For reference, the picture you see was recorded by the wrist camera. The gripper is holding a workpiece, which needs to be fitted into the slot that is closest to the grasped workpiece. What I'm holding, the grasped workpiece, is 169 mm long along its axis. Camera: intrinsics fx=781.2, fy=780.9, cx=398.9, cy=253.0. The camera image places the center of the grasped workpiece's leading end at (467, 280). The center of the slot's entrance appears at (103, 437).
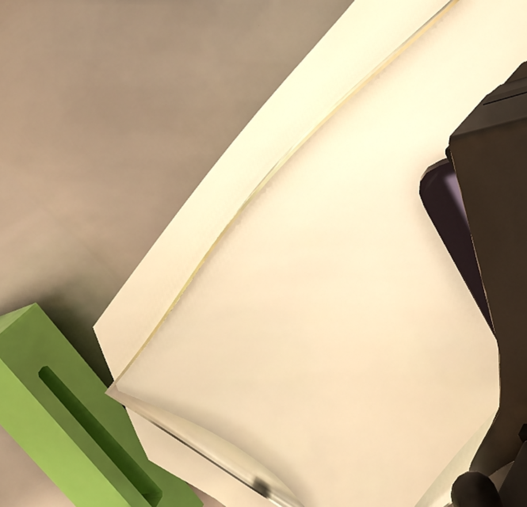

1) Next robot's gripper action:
Swing the workpiece's rear end 3.4° nearer to the camera, pivoting on its leading end. Shift the workpiece 2.27 cm toward the bottom of the picture and 0.12 cm nearer to the camera. Then slide it straight in.
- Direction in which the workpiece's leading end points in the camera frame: [-0.84, 0.26, 0.47]
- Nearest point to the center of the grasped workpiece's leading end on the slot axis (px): (485, 358)
